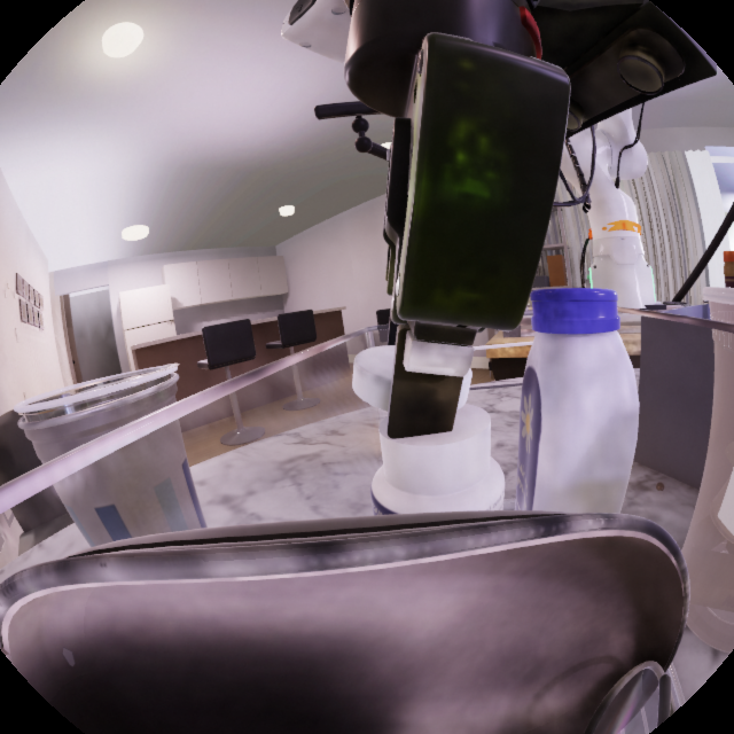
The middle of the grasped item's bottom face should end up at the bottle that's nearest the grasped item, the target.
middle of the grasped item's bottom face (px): (410, 388)
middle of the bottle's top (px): (434, 420)

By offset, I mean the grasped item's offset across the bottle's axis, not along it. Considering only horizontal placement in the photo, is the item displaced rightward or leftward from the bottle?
It's displaced leftward.

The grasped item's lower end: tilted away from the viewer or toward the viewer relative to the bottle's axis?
away

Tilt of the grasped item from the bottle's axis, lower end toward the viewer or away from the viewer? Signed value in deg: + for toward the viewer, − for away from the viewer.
-7.9
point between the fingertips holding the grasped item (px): (410, 406)
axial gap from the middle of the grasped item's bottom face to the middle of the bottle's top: 8 mm
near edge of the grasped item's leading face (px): (408, 416)
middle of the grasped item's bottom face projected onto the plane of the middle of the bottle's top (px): (412, 408)
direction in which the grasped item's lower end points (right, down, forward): [-0.07, 0.94, 0.35]

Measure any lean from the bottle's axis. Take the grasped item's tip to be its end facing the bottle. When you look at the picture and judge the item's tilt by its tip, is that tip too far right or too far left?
The tip is too far left.

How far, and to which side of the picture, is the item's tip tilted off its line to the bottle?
12.8° to the left

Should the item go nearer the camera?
Yes

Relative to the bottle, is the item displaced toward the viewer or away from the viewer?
Away from the viewer
